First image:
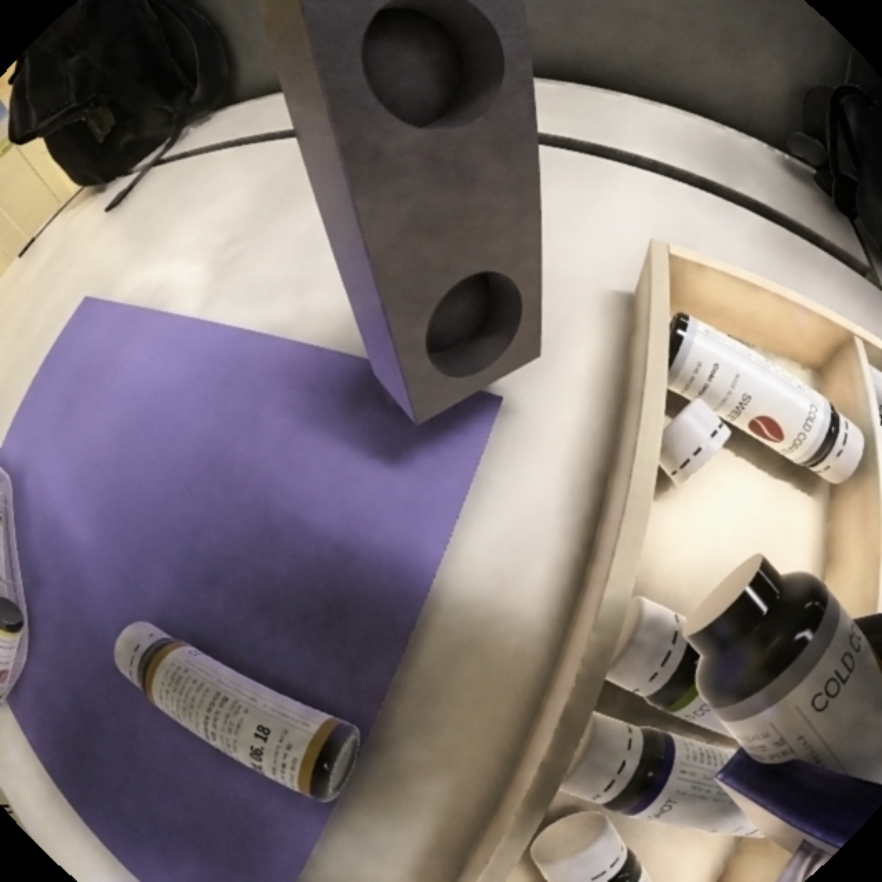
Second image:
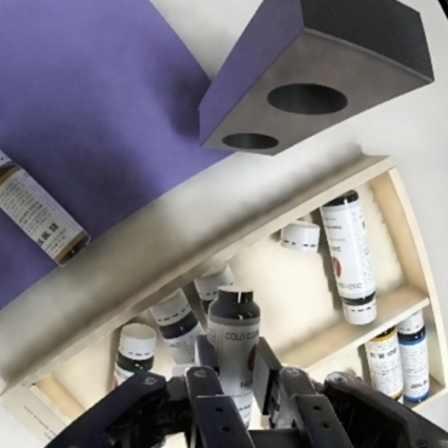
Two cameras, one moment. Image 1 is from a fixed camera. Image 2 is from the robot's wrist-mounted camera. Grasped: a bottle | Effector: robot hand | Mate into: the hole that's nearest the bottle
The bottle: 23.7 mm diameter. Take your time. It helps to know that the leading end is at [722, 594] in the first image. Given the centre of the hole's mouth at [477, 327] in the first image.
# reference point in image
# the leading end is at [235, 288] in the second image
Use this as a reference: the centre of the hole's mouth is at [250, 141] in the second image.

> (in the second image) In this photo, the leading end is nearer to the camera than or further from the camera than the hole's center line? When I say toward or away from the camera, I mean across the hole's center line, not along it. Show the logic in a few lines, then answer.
The second image: leading end at [235, 288], hole at [250, 141]
The first image: leading end at [722, 594], hole at [477, 327]
Let g be the gap along the axis, d the offset away from the second image's camera, and s the offset to the right in the second image
s ≈ -5.3 mm
In the second image it looks 63.6 mm out along the axis: 0.96 g + 0.3 d = 63.6
In the first image it looks 48.3 mm out along the axis: 0.73 g + 0.65 d + 0.22 s = 48.3
Solving: g = 65.4 mm, d = 2.6 mm
Answer: Further

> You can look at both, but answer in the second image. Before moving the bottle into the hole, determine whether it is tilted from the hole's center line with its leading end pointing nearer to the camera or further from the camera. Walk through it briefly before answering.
Leading end at [235, 288]
30 mm back along its center line: [232, 352]
If it were straight, that would be at [231, 353]
The difference has a component of 1.3 px further from the camera
At about 0.61 px/mm, that's 1.3 / 0.61 = 2.1 mm
Its tail end leans asin(2.1 / 30) = 4° that way, so its leading end points nearer to the camera
Answer: Nearer

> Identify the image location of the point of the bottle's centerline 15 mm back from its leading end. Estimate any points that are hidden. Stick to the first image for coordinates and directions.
[780, 661]

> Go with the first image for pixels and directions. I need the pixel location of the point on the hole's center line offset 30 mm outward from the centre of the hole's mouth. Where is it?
[584, 409]

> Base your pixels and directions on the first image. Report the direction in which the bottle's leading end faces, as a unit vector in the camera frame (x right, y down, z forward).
[-0.56, -0.64, 0.53]

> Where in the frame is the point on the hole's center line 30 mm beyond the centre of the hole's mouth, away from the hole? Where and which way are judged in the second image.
[250, 207]

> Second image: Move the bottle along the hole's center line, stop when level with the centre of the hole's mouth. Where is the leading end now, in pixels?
[238, 142]

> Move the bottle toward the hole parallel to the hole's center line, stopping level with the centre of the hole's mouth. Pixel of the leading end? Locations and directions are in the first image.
[462, 350]

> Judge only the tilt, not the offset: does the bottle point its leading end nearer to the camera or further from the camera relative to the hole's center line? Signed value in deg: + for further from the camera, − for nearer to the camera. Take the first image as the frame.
-4

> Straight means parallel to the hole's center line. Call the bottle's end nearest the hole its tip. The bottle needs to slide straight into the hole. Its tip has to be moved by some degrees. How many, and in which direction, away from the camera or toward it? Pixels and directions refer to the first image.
4 degrees, away from the camera.
